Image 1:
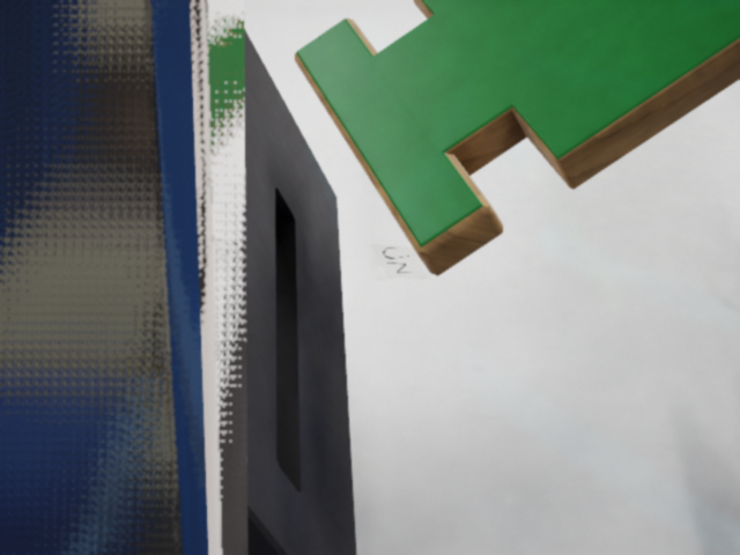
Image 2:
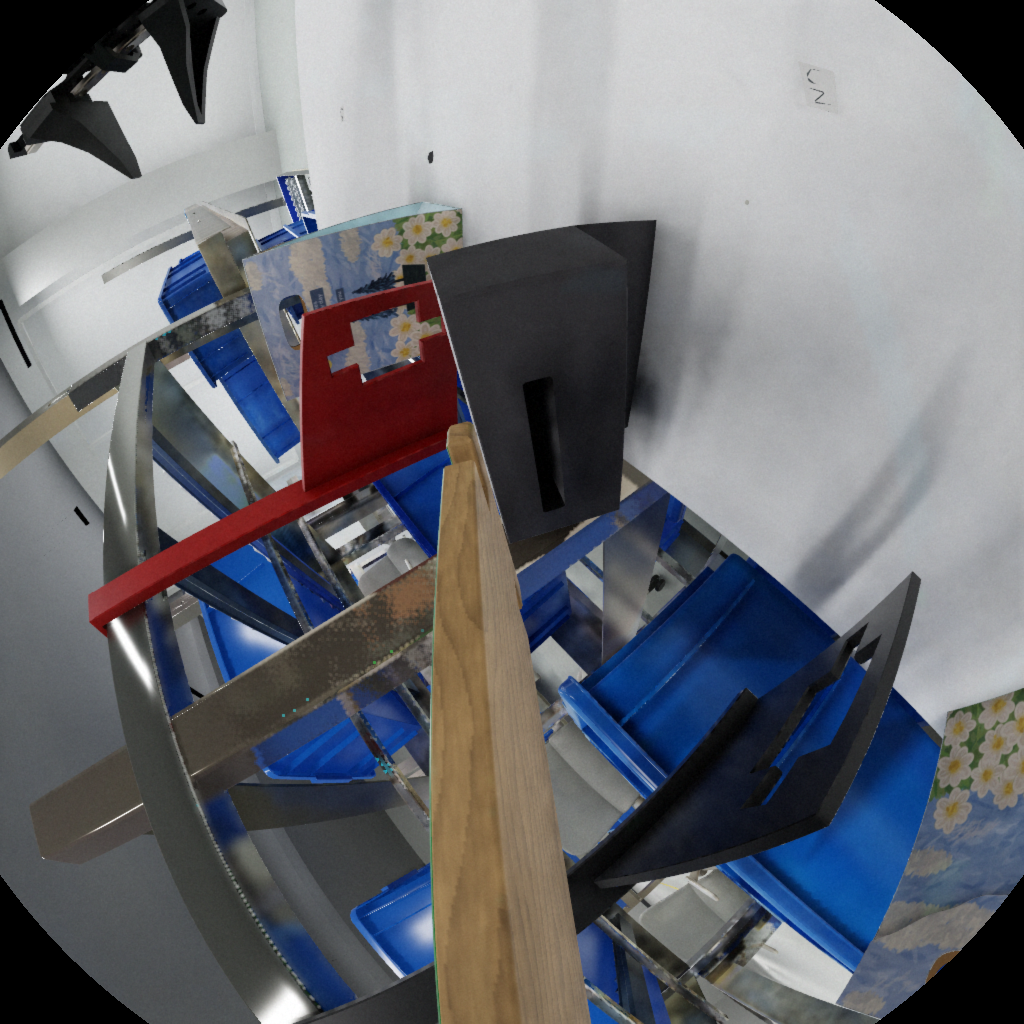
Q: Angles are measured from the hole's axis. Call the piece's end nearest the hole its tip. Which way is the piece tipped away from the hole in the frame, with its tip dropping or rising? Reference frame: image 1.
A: dropping

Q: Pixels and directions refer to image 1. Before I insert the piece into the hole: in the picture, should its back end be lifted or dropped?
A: Dropped

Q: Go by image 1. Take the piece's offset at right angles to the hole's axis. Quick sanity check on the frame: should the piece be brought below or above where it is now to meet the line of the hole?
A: Below

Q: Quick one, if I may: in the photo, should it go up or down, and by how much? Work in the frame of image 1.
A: Down, 26.3 mm

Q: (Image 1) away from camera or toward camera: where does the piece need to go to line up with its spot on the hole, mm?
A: away from camera, 14.0 mm

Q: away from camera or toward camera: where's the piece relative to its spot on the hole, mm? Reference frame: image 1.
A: toward camera, 14.0 mm

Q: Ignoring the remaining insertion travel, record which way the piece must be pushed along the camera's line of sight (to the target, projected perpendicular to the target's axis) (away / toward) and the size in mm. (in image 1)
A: Away, 14.0 mm

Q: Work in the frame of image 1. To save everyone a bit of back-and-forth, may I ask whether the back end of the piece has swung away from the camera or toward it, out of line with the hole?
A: Away
